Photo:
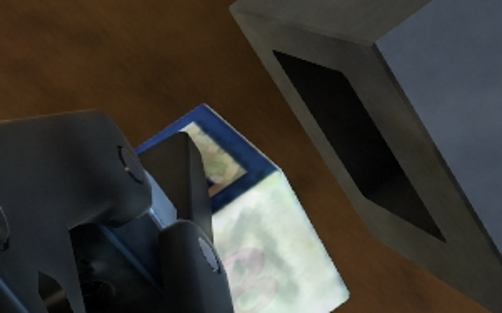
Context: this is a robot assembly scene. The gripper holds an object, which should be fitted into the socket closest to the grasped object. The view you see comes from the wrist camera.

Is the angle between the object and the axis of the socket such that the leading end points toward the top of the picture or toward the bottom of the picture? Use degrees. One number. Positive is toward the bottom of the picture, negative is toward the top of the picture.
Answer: 1
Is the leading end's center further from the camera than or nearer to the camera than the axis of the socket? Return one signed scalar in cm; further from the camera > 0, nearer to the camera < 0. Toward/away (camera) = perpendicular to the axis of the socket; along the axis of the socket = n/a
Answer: -0.39
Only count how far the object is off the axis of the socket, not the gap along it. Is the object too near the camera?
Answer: Yes
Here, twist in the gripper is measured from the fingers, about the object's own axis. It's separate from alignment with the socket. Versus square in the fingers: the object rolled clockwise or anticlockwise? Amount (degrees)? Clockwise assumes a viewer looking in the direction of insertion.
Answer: clockwise, 10°
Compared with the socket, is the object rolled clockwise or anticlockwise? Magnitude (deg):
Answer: clockwise, 14°
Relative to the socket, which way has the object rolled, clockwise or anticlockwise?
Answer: clockwise
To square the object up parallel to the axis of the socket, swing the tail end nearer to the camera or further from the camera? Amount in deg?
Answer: further, 1°
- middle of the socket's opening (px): (354, 141)
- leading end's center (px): (276, 196)
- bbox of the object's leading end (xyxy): [203, 99, 354, 298]
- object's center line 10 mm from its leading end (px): (229, 230)
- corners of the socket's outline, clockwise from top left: (270, 48), (343, 72), (448, 245), (363, 196)
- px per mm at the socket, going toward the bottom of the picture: 5.7
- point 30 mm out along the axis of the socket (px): (216, 242)
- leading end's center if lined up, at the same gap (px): (275, 199)
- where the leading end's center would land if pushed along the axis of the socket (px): (357, 136)
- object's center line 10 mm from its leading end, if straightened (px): (229, 231)
